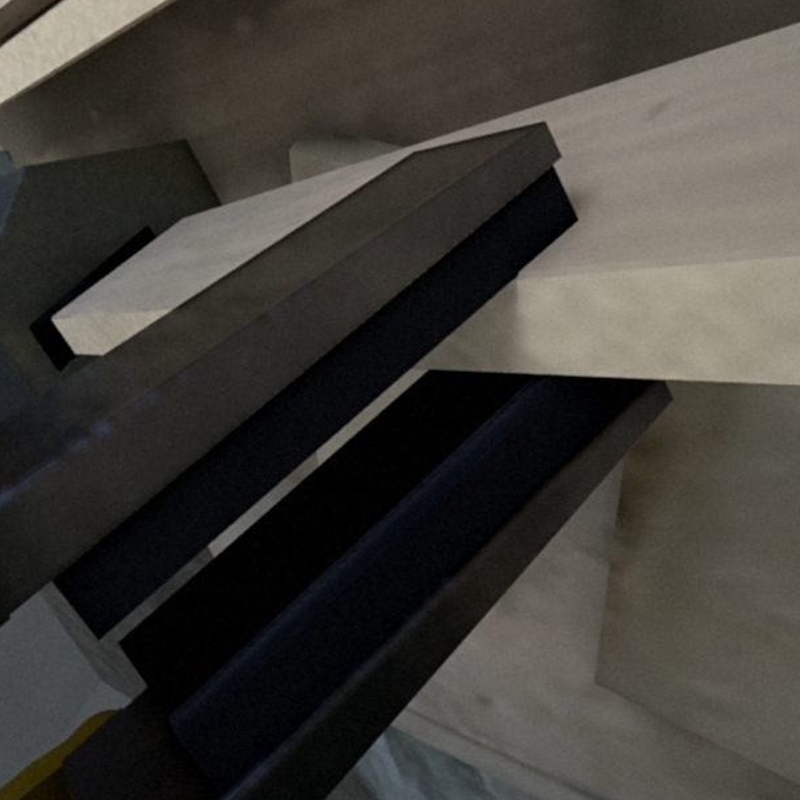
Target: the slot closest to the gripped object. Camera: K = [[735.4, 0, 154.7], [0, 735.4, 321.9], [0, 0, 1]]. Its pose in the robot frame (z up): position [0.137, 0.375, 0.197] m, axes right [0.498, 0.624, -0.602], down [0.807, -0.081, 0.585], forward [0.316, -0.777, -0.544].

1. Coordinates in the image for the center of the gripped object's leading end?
(131, 283)
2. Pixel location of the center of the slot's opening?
(106, 294)
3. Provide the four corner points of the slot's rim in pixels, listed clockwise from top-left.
(27, 326), (148, 224), (173, 266), (59, 372)
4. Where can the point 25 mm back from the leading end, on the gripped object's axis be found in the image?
(167, 277)
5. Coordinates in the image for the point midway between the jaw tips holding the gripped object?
(521, 280)
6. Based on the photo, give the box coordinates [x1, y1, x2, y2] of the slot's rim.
[27, 224, 173, 372]
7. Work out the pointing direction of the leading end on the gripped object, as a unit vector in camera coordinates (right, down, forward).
[-0.44, 0.02, 0.90]
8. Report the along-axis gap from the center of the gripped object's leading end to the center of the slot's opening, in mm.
14.4
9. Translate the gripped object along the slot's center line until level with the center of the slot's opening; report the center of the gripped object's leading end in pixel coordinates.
(105, 289)
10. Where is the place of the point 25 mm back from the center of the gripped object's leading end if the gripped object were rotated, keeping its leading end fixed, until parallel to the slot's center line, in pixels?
(183, 273)
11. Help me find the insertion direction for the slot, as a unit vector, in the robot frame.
[0.00, -1.00, 0.00]
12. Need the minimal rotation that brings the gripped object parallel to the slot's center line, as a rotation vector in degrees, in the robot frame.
[-12, 0, -5]
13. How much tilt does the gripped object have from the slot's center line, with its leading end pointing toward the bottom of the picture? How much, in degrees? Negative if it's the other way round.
-1
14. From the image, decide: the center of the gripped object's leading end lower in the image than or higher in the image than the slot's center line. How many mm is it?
1.7 mm higher
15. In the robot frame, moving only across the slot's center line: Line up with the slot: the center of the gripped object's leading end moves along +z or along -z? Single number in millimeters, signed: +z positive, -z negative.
+1.0
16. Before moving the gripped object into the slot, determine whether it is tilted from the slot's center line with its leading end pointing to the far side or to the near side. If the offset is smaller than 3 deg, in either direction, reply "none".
far side
